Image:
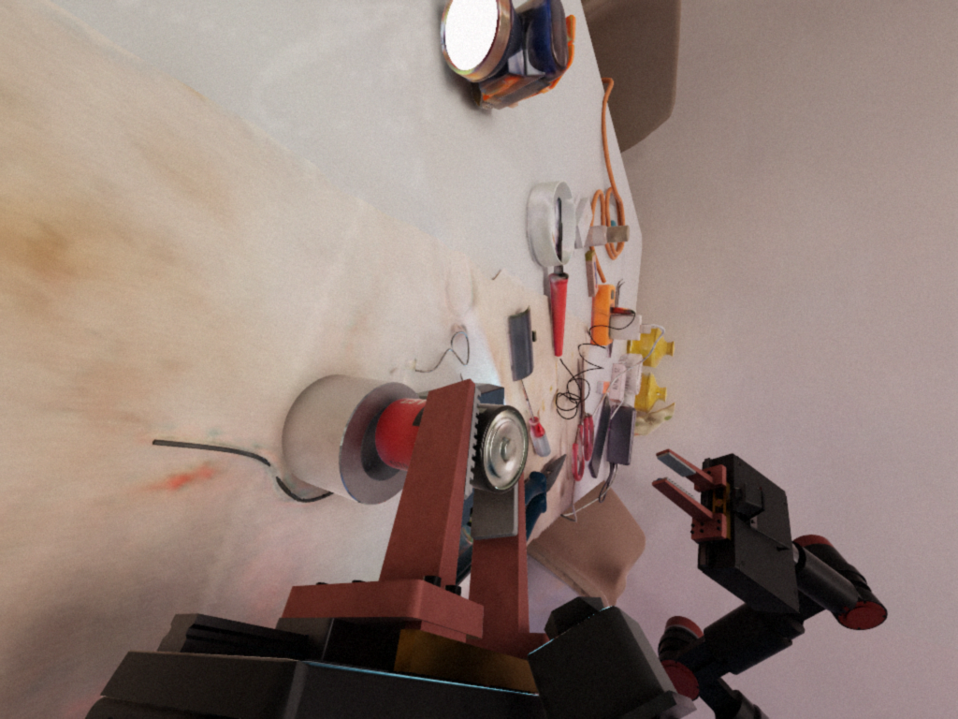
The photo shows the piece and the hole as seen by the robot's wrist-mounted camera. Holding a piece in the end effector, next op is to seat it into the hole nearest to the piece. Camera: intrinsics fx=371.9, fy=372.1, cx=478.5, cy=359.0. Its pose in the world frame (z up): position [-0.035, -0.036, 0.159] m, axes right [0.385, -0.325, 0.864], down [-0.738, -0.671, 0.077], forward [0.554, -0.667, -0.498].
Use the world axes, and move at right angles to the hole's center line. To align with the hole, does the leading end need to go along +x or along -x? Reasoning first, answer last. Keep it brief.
Move down in the image ≈ 5.6 mm, along [-0.92, -0.39, 0.00]
Move farther from the camera ≈ -1.6 mm, along [0.39, -0.92, 0.00]
x: 5.6 × -0.92 + -1.6 × 0.39 = -5.8 mm
=> -x
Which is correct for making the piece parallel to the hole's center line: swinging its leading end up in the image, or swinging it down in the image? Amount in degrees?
2 deg up
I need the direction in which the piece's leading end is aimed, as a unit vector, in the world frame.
[0.03, -0.17, -0.99]
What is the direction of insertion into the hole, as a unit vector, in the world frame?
[0.00, 0.00, -1.00]
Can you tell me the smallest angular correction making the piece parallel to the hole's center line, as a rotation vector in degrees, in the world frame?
[10, 1, 0]
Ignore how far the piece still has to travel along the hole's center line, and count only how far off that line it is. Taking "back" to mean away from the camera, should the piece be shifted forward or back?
forward
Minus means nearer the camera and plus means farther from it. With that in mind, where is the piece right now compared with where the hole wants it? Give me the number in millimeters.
+1.6 mm
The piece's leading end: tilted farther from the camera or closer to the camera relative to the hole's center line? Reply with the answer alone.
Farther
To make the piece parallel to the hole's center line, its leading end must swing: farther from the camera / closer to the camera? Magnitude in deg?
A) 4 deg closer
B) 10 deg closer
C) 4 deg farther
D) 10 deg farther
B
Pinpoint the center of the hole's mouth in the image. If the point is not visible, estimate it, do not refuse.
(389, 442)
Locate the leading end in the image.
(403, 432)
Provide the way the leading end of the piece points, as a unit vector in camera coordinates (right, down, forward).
[-0.79, 0.02, 0.62]
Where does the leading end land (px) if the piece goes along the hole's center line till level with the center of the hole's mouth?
(395, 430)
